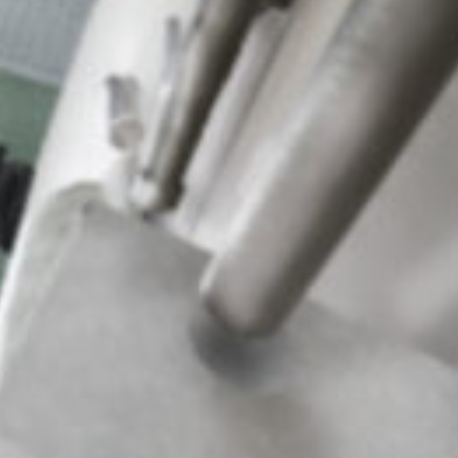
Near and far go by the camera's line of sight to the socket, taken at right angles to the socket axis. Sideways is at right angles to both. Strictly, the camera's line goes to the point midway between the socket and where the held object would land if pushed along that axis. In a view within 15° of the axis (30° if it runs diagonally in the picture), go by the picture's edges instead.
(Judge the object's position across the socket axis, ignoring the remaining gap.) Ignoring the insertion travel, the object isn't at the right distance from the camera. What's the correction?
Move it farther from the camera.

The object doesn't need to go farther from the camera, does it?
Yes, it does.

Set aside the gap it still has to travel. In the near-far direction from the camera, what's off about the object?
It's too near the camera.

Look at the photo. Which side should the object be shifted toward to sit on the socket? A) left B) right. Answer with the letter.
B

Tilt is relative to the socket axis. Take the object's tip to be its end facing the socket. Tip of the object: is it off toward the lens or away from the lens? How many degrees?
Away from the lens, 2°

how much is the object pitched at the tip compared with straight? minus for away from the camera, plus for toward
-2°

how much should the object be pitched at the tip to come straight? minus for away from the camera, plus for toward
+2°

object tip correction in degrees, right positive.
-3
